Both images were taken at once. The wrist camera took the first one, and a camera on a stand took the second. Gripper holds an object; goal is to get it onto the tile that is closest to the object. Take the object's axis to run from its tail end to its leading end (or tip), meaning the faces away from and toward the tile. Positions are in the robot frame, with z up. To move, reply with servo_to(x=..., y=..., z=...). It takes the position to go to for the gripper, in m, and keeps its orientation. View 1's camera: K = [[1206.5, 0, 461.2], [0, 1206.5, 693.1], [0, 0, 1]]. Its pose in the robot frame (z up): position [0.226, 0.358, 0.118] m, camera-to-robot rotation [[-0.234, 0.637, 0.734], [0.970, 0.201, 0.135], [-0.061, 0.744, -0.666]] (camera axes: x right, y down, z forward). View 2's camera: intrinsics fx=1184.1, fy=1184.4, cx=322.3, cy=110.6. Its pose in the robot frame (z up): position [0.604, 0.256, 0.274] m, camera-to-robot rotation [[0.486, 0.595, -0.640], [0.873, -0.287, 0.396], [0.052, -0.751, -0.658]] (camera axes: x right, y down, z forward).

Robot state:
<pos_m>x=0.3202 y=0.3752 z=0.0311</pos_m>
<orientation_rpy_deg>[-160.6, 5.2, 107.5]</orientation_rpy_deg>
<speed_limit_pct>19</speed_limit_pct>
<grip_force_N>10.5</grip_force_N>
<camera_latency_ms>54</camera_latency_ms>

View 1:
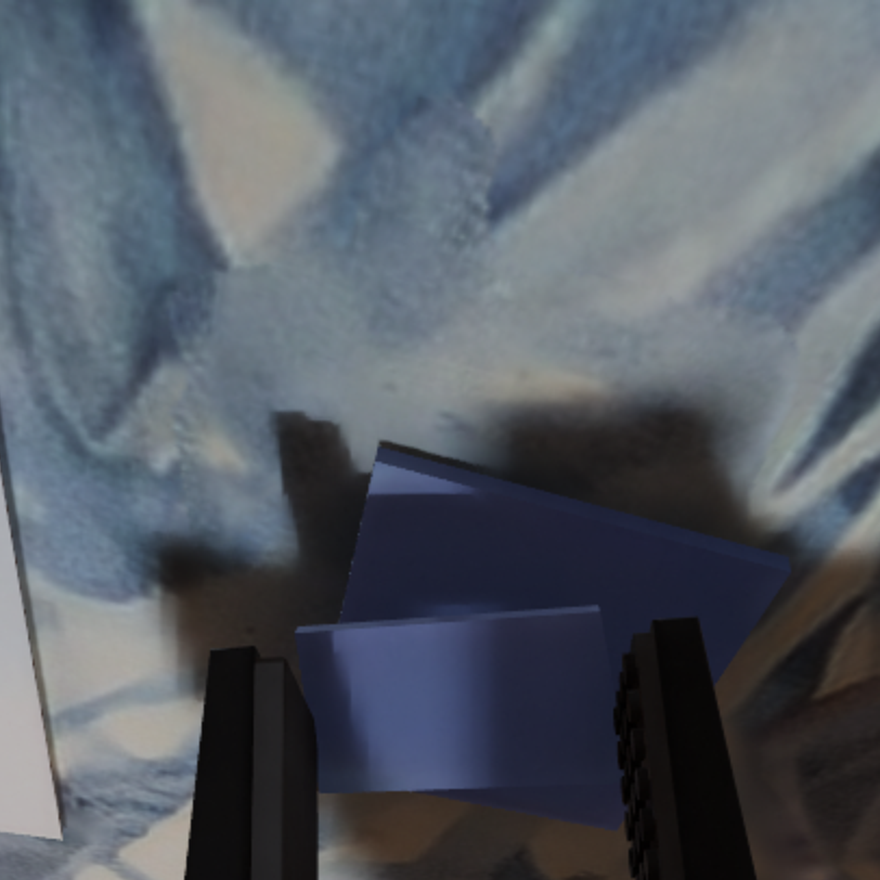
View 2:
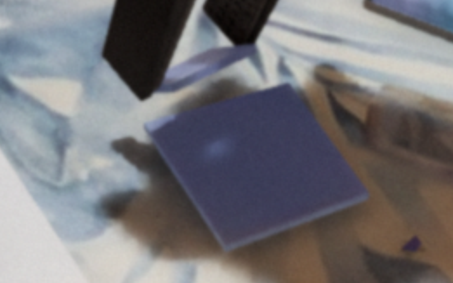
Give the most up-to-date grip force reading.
10.5 N
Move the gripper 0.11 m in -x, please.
servo_to(x=0.2102, y=0.3752, z=0.0311)
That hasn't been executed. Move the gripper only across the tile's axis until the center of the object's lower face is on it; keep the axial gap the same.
servo_to(x=0.3407, y=0.3871, z=0.0311)
